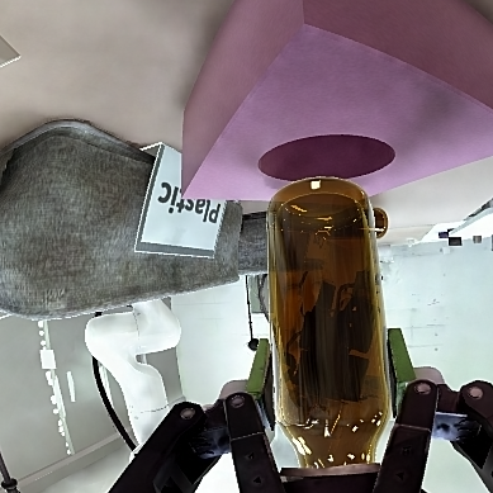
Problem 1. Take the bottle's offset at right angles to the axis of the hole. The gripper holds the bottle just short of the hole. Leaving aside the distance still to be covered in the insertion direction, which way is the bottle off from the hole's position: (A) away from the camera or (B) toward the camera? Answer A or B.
A

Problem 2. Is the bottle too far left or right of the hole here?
left

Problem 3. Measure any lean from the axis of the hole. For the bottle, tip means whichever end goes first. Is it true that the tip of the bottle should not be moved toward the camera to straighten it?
No

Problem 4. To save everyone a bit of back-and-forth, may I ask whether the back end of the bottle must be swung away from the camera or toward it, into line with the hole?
Away

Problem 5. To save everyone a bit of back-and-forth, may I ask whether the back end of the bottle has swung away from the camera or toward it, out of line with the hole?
Toward
